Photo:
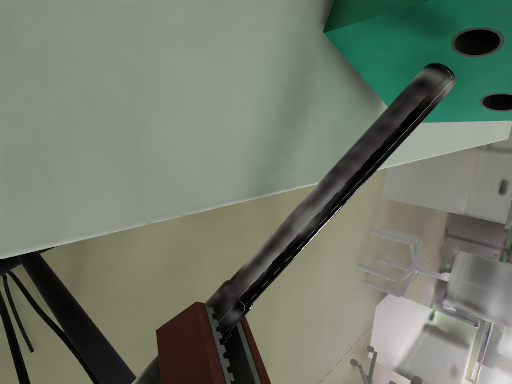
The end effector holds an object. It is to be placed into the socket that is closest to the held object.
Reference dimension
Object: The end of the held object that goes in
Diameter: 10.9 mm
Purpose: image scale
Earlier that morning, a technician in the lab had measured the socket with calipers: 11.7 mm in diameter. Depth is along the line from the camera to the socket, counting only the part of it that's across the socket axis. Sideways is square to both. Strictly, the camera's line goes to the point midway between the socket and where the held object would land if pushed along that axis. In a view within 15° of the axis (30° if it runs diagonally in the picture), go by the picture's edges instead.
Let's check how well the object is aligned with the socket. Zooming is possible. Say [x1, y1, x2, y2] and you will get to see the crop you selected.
[312, 0, 512, 200]
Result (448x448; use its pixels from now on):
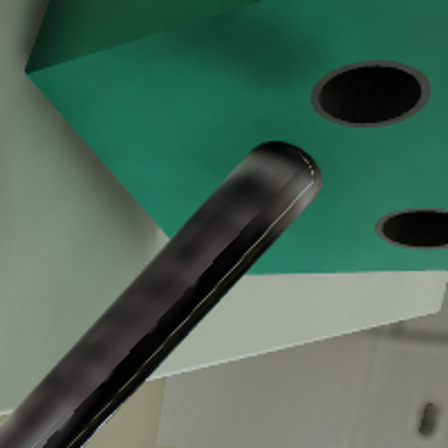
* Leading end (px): [292, 163]
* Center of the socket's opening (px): [368, 96]
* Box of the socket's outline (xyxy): [318, 65, 421, 123]
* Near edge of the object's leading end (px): [298, 140]
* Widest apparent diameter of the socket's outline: 104 px
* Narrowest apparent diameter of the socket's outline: 57 px
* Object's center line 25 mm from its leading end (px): [167, 299]
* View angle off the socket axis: 52.9°
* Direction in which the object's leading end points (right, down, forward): [0.66, -0.74, -0.09]
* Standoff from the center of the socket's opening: 11 mm
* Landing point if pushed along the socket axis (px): [313, 96]

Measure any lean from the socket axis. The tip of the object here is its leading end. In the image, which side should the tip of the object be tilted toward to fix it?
Left

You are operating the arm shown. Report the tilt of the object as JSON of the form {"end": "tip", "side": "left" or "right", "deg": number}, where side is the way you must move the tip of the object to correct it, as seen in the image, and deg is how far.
{"end": "tip", "side": "left", "deg": 24.1}

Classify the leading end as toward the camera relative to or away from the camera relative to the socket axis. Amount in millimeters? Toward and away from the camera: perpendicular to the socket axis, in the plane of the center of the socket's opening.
1 mm away
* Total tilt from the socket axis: 24.1°
